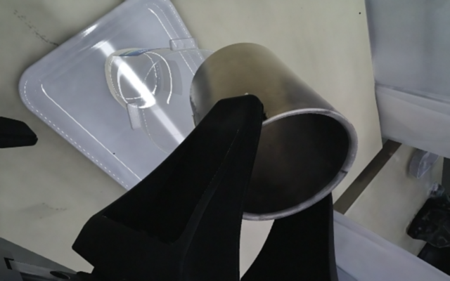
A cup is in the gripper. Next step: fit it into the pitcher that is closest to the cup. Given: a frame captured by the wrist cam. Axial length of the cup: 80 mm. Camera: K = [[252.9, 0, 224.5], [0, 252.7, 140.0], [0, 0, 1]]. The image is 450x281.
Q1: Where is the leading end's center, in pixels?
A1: (239, 93)
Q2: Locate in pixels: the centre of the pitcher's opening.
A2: (197, 105)
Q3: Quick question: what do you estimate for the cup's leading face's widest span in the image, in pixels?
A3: 101
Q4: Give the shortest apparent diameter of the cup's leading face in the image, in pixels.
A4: 86
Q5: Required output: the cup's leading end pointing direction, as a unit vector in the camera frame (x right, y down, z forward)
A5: [-0.23, -0.61, 0.76]
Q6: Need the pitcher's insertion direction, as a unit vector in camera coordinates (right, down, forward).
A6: [-0.54, -0.32, 0.78]
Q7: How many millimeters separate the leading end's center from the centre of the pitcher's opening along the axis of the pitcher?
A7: 15.9 mm
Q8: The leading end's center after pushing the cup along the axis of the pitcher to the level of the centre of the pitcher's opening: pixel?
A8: (226, 89)
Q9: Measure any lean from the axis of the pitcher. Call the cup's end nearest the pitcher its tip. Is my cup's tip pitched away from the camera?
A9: Yes.
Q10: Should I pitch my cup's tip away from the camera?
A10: No.
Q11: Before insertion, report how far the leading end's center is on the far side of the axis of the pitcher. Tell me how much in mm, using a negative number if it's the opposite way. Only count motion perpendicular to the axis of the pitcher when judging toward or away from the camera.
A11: +19.4
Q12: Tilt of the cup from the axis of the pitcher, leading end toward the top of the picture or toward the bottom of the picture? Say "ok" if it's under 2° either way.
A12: Up
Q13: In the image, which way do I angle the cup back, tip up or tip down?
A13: Tip down
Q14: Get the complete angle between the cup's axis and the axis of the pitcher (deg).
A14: 24.6
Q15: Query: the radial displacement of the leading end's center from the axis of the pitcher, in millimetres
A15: 26.8
